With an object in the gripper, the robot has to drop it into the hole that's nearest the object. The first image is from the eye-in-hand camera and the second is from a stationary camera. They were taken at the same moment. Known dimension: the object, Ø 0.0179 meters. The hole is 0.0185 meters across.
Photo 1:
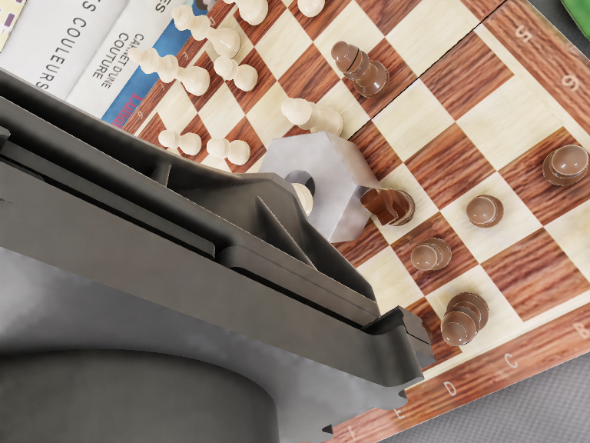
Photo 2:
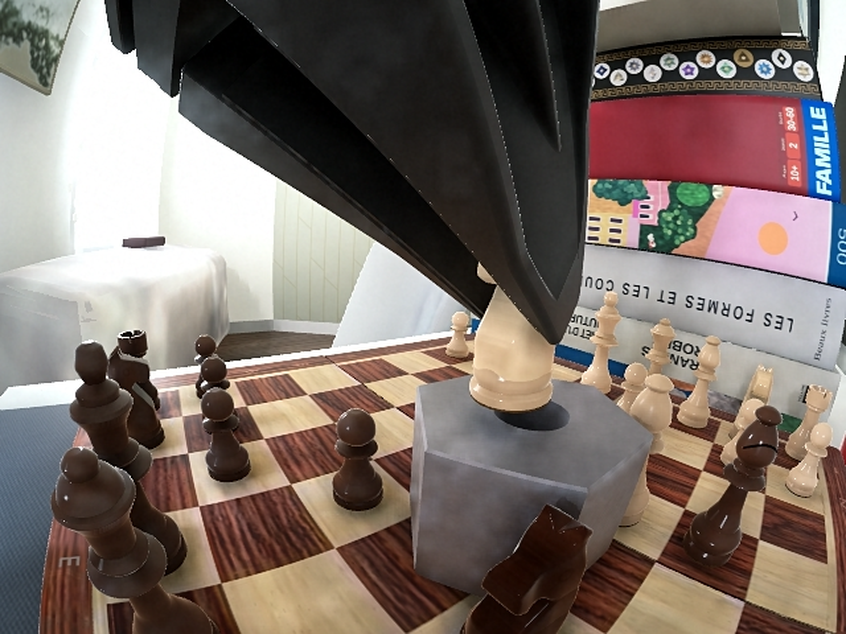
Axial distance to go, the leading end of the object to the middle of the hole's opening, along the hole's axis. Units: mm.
5.9 mm
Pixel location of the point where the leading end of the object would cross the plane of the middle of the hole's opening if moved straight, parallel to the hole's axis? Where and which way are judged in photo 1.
(302, 203)
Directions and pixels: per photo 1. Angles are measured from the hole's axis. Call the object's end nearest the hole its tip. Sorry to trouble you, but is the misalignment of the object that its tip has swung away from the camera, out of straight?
Yes
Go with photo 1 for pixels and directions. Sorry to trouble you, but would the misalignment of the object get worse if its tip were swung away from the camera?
Yes
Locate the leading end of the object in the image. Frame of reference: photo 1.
(296, 202)
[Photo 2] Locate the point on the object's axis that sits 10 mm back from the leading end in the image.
(514, 349)
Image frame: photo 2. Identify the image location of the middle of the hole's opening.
(531, 411)
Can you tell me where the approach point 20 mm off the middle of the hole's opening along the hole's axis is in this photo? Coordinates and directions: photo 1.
(274, 185)
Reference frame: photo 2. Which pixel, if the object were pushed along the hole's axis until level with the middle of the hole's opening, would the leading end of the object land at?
(506, 417)
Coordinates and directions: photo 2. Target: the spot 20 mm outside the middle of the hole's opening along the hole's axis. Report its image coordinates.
(545, 328)
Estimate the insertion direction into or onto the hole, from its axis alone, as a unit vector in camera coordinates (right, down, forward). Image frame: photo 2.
[-0.06, 0.98, 0.21]
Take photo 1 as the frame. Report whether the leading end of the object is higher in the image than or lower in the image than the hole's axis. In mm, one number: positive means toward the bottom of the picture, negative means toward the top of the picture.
6.4
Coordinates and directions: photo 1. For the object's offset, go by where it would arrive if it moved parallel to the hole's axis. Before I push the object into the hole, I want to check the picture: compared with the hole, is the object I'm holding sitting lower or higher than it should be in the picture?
lower
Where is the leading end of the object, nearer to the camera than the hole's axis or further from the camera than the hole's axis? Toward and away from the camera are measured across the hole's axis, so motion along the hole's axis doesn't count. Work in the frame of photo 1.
Nearer
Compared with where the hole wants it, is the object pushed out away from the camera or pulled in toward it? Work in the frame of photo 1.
Pulled in
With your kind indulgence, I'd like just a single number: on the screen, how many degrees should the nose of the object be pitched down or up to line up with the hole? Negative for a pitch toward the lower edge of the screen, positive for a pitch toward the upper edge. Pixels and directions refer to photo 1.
-4°
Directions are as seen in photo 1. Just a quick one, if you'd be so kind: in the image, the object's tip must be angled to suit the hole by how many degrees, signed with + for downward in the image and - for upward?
+4°
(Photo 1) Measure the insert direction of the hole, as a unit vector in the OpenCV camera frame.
[0.51, 0.00, 0.86]
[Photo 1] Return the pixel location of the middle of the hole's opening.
(297, 188)
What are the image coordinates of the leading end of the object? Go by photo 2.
(510, 393)
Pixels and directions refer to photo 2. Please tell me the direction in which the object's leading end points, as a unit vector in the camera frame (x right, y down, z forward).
[0.01, 0.97, 0.25]
